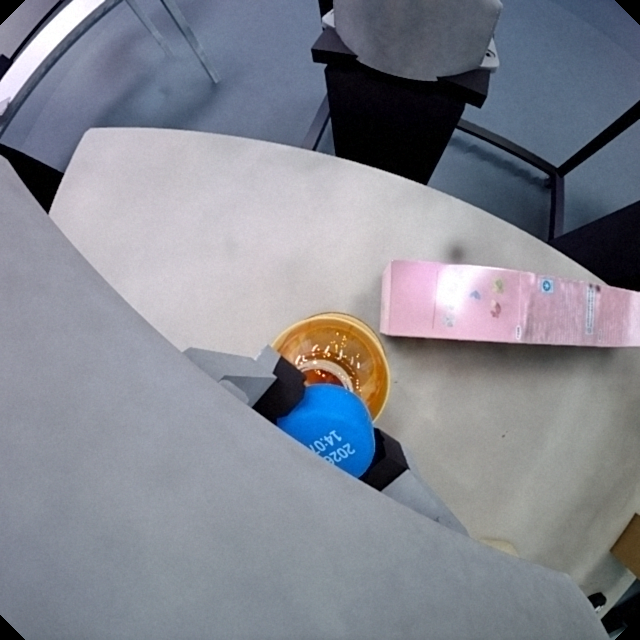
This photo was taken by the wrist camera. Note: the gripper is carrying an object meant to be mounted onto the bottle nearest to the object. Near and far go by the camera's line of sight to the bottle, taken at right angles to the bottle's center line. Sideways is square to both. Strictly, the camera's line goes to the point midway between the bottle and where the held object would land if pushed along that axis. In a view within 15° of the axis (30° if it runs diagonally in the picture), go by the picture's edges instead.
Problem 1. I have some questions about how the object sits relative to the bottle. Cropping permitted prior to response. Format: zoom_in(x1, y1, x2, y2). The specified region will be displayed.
zoom_in(190, 340, 380, 530)
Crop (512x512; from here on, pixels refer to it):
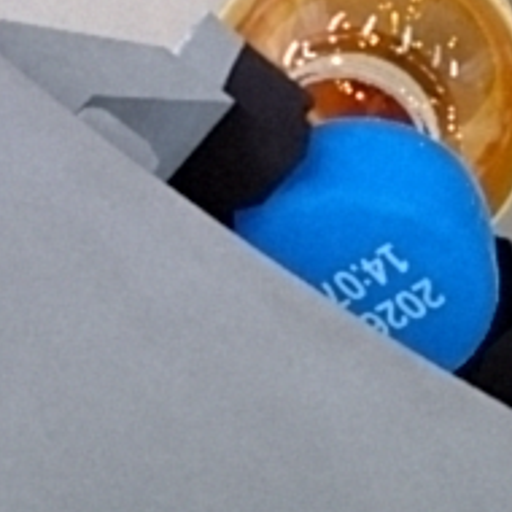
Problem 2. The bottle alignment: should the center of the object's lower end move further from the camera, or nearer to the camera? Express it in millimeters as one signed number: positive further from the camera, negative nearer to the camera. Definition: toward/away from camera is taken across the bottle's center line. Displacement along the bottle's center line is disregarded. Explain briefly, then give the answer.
Leading end at [359, 229], bottle at [340, 160]
Gap along the axis ≈ 16.8 mm
Pushed straight on, it lands at [371, 187]
Its miss has a component of 13.5 px further from the camera
Scale that way ≈ 7.37 px/mm
Offset = 13.5 / 7.37 = 1.8 mm
So: -1.8
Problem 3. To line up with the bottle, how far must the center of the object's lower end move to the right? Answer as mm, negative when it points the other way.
-5.1
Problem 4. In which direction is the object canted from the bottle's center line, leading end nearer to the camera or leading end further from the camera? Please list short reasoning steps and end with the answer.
Leading end at [359, 229]
10 mm back along its center line: [355, 284]
If it were straight, that would be at [348, 262]
The difference has a component of 19.8 px further from the camera
At about 9.22 px/mm, that's 19.8 / 9.22 = 2.1 mm
Its rear end leans asin(2.1 / 10) = 12° that way, so its leading end points nearer to the camera
So: Nearer
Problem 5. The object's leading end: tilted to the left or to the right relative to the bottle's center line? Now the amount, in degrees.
8 degrees left
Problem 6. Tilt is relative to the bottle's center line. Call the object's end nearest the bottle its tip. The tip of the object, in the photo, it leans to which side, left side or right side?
left
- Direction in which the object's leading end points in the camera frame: [0.04, -0.24, 0.97]
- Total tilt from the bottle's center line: 15 degrees
